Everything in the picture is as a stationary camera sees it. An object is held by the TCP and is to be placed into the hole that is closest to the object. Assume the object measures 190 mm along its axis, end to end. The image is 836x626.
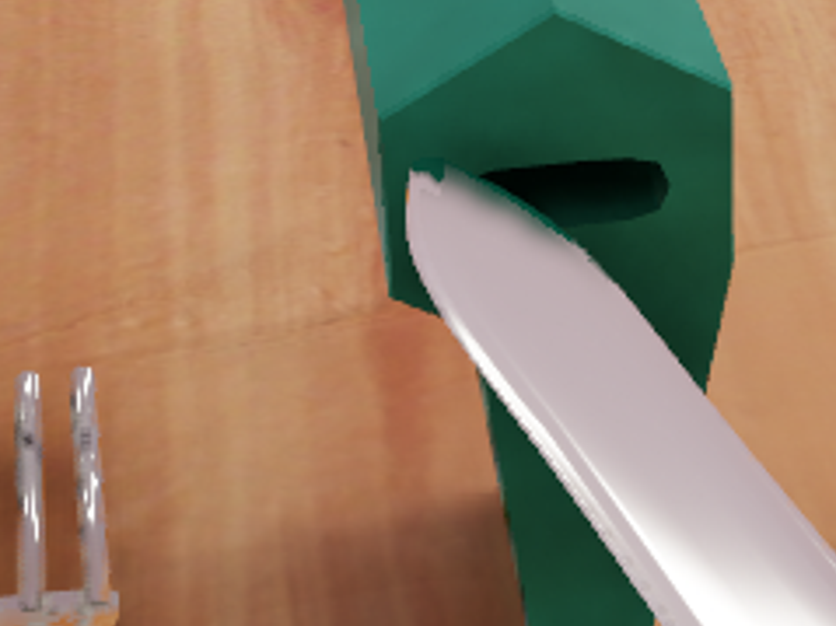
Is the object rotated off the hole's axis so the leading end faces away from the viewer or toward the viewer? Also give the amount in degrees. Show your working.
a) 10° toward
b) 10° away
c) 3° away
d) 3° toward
Leading end at x=425, y=163
30 mm back along its center line: x=624, y=425
If it were straight, that would be at x=470, y=399
The difference has a component of 77.9 px away from the viewer
At about 14.58 px/mm, that's 77.9 / 14.58 = 5.3 mm
Its back end leans asin(5.3 / 30) = 10° that way, so its leading end points toward the viewer
Final answer: a
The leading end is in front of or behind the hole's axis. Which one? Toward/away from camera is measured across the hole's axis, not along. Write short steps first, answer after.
Leading end at x=425, y=163, hole at x=561, y=195
Gap along the axis ≈ 1.8 mm
Pushed straight in, it lands at x=423, y=151
Its miss has a component of 74.7 px toward the viewer
Scale that way ≈ 13.13 px/mm
Offset = 74.7 / 13.13 = 5.7 mm
Final answer: In front
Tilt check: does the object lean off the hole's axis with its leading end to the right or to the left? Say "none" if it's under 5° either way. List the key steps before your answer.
Leading end at x=425, y=163
30 mm back along its center line: x=624, y=425
If it were straight, that would be at x=470, y=399
The difference has a component of 143.3 px to the right
At about 17.36 px/mm, that's 143.3 / 17.36 = 8.3 mm
Its back end leans asin(8.3 / 30) = 16° that way, so its leading end points to the left
Final answer: Left
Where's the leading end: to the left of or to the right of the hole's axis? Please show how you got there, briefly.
Leading end at x=425, y=163, hole at x=561, y=195
Gap along the axis ≈ 1.8 mm
Pushed straight in, it lands at x=423, y=151
Its miss has a component of 124.7 px to the left
Scale that way ≈ 14.97 px/mm
Offset = 124.7 / 14.97 = 8.3 mm
Final answer: Left
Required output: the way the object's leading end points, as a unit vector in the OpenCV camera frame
[-0.50, -0.48, 0.72]
